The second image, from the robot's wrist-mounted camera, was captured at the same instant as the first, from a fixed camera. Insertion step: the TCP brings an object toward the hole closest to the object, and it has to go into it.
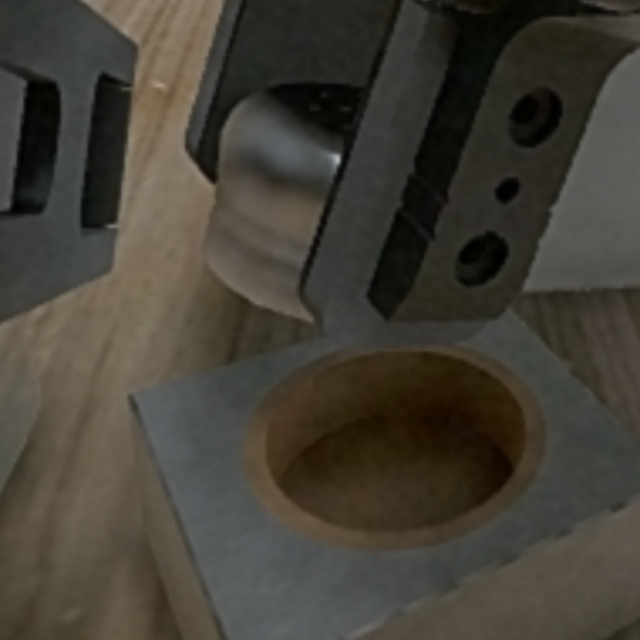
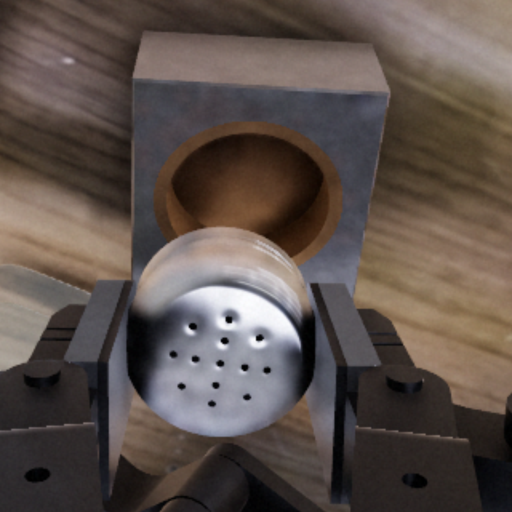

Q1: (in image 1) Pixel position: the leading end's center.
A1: (340, 261)
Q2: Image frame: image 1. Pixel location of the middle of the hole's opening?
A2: (399, 430)
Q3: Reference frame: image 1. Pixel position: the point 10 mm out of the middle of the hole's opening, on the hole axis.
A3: (400, 373)
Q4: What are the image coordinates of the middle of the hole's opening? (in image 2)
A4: (247, 204)
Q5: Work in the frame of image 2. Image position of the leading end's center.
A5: (221, 308)
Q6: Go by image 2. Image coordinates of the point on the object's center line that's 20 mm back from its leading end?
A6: (220, 361)
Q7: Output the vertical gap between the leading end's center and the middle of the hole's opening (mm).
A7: 26.8 mm
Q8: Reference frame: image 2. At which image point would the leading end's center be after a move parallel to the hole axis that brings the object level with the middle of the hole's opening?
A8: (222, 226)
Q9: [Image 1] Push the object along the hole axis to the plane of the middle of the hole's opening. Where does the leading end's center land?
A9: (342, 423)
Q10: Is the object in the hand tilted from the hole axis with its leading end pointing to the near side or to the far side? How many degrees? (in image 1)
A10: Near side, 7°
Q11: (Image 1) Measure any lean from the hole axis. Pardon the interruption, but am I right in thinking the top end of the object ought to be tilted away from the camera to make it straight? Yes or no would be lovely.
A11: No
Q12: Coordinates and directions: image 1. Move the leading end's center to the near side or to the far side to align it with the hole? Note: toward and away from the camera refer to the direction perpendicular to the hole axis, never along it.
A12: Near side
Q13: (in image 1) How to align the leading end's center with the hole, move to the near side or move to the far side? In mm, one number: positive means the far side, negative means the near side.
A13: -2.3
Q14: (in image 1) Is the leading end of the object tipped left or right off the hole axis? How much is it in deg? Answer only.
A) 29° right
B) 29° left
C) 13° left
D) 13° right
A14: C
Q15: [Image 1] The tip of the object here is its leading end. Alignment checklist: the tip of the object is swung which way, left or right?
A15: left
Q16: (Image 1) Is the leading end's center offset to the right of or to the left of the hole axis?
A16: Left
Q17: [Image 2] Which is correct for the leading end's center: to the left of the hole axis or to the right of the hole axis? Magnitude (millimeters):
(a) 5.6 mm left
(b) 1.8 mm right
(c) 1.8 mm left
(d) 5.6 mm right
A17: a
